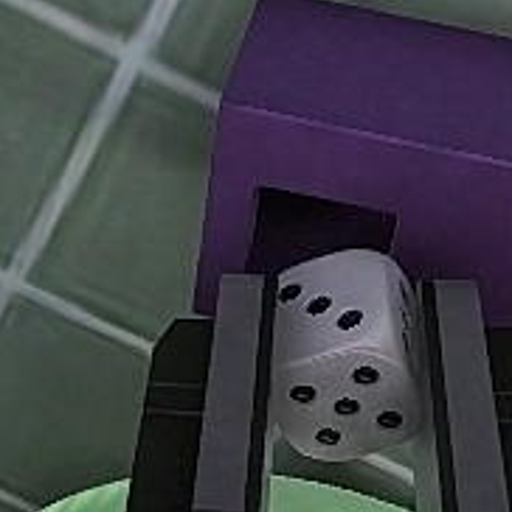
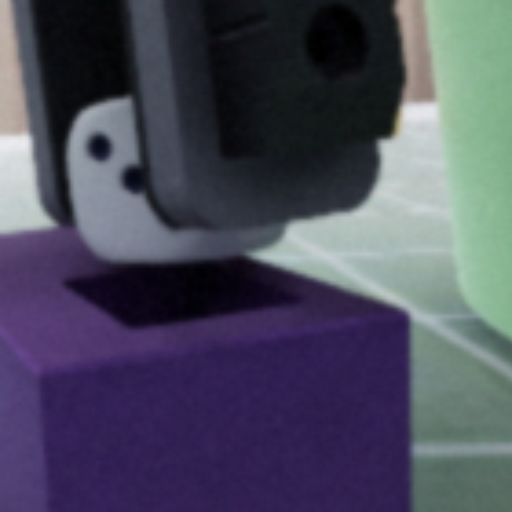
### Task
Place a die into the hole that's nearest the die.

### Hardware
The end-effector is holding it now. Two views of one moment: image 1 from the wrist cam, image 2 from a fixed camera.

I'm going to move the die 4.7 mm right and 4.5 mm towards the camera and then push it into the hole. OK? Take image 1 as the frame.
No. That move goes the wrong way. Swing the die's tail end 8.3 degrees left, pivoting on its leading end. Twist it 30.8 degrees clockwise, as seen from its tail end. Move the die 4.7 mm left and 4.5 mm towards the camera. Then slide it straight in.
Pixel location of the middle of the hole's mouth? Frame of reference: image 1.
(316, 255)
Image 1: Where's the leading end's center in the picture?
(345, 303)
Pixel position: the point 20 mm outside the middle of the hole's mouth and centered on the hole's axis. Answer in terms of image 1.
(289, 369)
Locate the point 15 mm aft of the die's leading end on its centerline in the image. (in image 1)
(346, 392)
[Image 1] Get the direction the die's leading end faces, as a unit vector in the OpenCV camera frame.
[0.01, -0.54, 0.84]
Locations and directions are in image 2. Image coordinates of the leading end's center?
(188, 253)
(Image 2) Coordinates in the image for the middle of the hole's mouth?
(172, 290)
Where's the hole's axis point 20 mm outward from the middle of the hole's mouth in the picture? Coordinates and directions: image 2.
(163, 96)
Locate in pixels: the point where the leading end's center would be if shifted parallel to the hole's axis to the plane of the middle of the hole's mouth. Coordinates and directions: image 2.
(189, 274)
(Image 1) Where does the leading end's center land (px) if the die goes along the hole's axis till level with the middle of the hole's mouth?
(347, 290)
